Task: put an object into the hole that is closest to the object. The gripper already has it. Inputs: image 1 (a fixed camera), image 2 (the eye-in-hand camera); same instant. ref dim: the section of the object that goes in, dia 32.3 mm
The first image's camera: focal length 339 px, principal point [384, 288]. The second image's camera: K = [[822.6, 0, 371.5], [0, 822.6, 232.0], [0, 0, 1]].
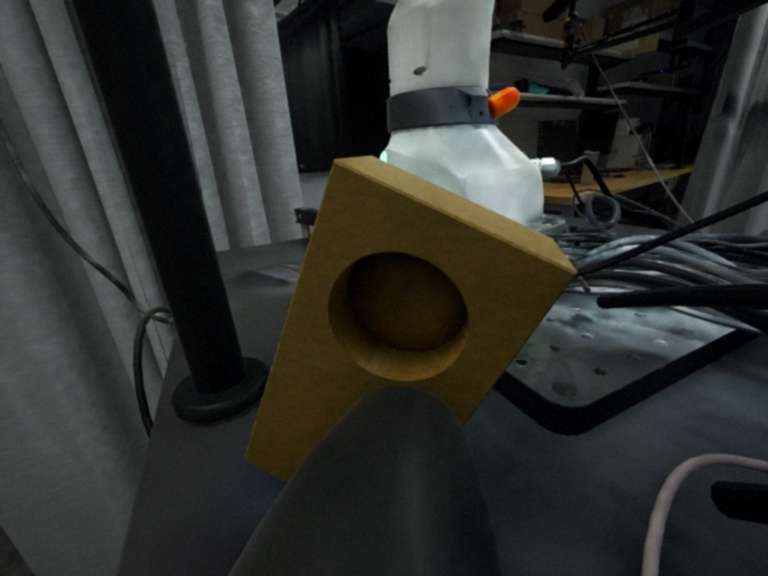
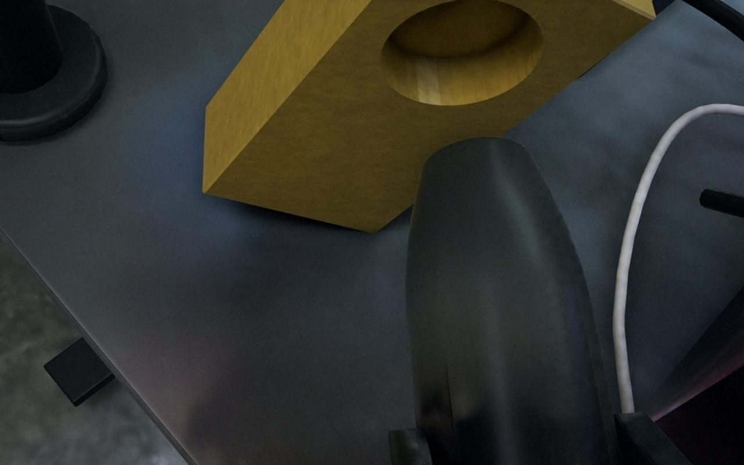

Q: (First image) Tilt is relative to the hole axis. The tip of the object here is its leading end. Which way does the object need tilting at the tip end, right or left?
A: Right
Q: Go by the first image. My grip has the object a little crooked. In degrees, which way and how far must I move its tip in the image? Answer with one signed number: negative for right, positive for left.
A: -3°
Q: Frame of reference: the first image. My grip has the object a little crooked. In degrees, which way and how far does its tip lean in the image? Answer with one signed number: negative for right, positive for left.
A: 3°
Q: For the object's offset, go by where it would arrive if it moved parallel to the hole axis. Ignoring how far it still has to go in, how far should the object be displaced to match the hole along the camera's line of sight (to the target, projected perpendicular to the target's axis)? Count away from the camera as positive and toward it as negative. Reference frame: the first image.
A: -15.3 mm
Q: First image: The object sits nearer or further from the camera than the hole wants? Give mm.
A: Further, 15.3 mm.
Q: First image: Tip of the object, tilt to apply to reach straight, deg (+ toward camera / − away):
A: -3°
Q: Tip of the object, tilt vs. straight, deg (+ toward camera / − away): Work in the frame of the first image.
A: 3°
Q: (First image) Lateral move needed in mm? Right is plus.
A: -11.0 mm
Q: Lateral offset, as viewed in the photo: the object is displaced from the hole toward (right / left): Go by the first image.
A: Right
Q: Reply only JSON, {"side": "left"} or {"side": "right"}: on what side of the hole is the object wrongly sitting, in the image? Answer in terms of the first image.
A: {"side": "right"}
